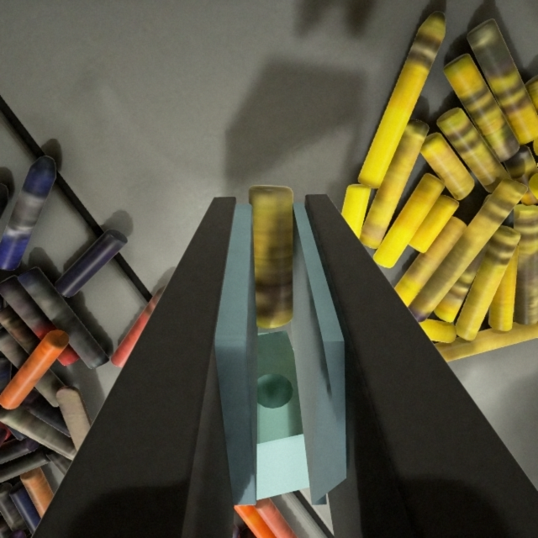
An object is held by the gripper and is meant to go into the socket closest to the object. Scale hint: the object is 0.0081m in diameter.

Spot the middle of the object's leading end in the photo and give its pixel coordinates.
(273, 324)
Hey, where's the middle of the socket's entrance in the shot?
(272, 390)
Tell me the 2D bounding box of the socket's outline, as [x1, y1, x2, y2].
[252, 373, 293, 408]
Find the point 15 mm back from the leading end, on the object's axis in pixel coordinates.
(272, 251)
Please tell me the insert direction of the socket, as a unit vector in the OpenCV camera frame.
[0.01, 0.79, 0.61]
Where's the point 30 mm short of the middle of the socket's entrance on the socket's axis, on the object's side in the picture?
(272, 296)
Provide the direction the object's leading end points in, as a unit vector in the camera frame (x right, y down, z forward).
[0.02, 0.96, 0.27]
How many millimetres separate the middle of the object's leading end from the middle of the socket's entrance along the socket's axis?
22.6 mm
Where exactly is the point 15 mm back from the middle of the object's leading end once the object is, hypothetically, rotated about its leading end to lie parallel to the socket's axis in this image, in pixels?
(273, 264)
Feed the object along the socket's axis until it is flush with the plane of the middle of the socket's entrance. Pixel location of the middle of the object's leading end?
(273, 391)
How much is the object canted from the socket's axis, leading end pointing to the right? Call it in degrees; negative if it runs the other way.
0.6
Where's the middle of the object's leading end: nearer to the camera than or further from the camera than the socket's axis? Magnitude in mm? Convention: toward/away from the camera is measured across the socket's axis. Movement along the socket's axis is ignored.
0.2 mm nearer
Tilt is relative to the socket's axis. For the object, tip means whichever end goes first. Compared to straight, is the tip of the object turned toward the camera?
Yes
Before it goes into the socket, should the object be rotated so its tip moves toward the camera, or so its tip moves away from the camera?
It should be rotated so its tip moves away from the camera.
